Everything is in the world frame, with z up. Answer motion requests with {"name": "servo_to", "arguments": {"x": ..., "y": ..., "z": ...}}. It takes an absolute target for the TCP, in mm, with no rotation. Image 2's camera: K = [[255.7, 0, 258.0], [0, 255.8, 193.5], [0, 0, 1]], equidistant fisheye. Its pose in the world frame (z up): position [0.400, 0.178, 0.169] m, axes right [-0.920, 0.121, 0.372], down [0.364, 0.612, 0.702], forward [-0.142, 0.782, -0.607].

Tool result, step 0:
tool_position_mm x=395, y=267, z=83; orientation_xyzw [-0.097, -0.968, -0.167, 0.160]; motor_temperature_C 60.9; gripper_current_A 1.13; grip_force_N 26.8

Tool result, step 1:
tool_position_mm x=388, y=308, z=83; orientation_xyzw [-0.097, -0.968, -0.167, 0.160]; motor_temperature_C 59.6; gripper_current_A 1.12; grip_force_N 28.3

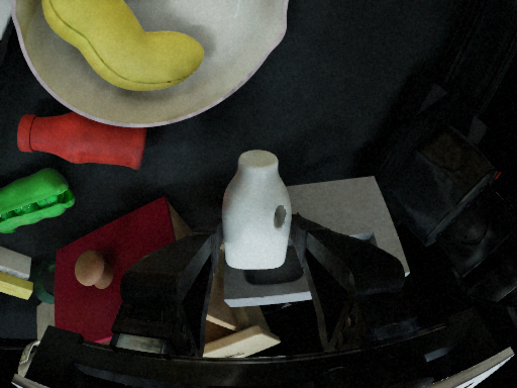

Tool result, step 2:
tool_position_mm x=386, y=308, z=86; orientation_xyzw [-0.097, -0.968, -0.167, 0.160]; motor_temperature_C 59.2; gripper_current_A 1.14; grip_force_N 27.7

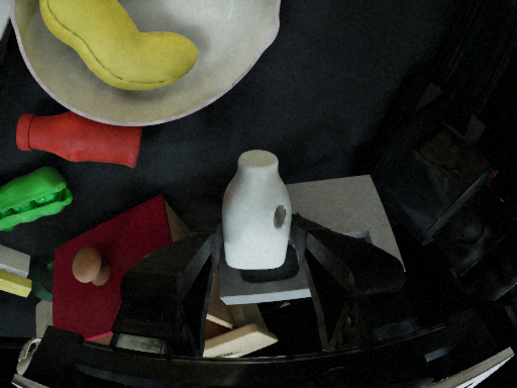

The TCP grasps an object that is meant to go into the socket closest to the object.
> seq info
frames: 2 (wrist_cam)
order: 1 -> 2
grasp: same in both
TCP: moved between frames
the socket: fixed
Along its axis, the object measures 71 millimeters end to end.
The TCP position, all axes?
x=386, y=308, z=86
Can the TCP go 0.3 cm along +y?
{"name": "servo_to", "arguments": {"x": 386, "y": 311, "z": 86}}
